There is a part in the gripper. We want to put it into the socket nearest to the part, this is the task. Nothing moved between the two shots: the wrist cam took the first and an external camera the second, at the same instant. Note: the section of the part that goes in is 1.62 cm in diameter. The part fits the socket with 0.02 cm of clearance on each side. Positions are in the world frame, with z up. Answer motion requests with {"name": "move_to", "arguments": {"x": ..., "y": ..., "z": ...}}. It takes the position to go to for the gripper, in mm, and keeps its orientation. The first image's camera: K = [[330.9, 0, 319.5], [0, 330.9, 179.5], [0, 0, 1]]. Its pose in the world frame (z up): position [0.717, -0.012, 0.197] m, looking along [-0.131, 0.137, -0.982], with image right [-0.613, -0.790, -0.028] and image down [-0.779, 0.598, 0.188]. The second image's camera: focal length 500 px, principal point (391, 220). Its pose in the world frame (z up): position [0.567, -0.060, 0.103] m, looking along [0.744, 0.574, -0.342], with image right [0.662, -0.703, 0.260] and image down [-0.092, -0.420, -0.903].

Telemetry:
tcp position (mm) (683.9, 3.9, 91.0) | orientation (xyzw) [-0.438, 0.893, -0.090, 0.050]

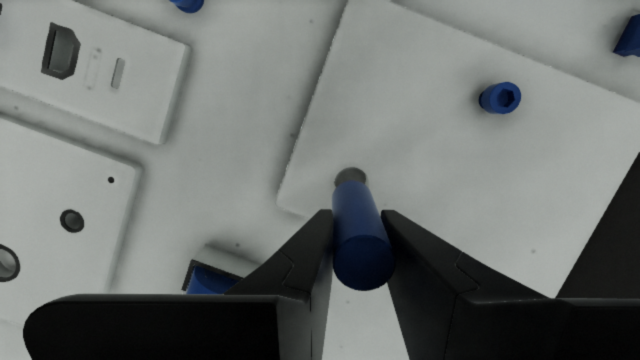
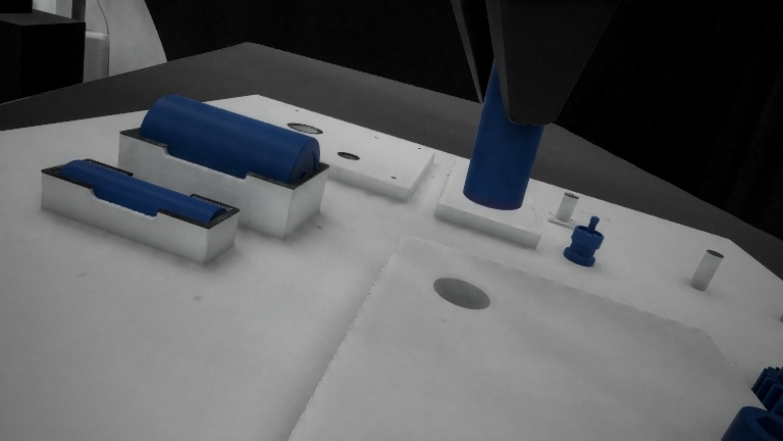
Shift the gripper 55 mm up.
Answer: {"name": "move_to", "arguments": {"x": 683.9, "y": 3.9, "z": 146.0}}

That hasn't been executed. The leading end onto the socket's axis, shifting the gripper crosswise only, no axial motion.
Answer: {"name": "move_to", "arguments": {"x": 683.0, "y": 2.4, "z": 91.0}}
